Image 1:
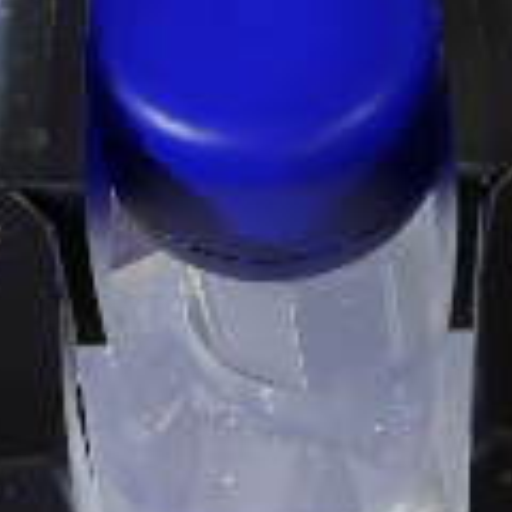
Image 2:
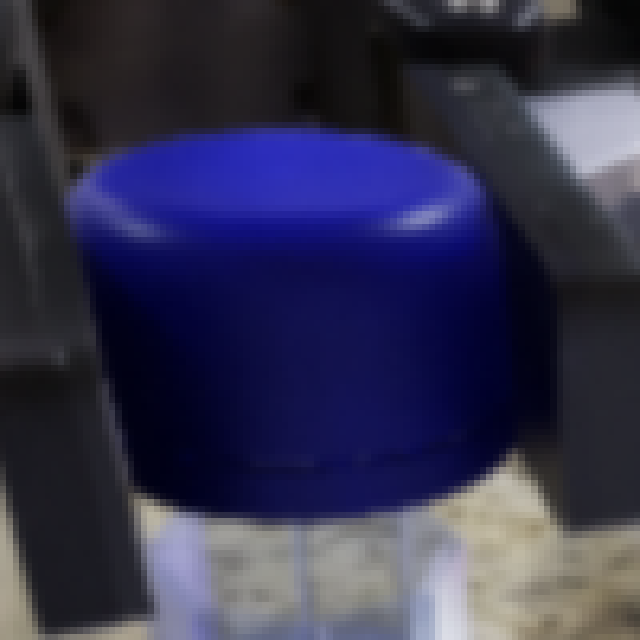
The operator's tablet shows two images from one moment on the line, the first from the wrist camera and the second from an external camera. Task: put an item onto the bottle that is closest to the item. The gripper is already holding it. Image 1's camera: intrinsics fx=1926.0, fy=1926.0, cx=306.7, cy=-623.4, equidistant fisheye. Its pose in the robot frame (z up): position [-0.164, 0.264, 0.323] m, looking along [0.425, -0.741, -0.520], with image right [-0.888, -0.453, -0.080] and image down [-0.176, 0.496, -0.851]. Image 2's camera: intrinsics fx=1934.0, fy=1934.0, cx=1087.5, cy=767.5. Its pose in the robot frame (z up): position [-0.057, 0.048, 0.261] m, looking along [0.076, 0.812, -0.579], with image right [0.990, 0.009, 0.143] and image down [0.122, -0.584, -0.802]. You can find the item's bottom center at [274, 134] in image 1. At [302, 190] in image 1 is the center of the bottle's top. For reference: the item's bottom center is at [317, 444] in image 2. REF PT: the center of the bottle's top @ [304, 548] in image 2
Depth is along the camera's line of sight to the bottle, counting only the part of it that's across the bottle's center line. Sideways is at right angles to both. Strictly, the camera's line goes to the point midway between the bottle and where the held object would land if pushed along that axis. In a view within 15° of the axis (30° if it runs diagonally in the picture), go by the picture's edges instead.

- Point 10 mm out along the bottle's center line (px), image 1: [293, 126]
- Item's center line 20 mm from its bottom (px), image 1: [255, 5]
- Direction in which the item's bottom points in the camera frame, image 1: [0.06, 0.80, 0.60]
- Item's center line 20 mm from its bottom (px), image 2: [282, 179]
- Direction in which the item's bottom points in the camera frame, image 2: [-0.08, 0.85, 0.52]
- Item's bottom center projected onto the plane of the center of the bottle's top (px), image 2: [327, 546]
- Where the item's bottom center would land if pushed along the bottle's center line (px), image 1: [283, 191]

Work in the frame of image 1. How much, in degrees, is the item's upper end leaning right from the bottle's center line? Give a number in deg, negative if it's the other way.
0

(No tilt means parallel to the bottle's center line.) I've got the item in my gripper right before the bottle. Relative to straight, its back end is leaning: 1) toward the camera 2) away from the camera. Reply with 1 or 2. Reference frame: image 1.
1

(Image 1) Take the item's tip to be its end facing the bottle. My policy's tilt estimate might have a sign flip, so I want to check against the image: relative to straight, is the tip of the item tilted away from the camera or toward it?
The tip is tilted away from the camera.

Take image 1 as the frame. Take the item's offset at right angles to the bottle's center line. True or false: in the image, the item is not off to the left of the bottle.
False

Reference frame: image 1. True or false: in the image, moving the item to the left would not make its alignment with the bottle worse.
False

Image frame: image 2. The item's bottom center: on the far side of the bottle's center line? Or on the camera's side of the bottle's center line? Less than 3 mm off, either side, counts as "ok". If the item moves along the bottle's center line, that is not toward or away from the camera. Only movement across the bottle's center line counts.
ok
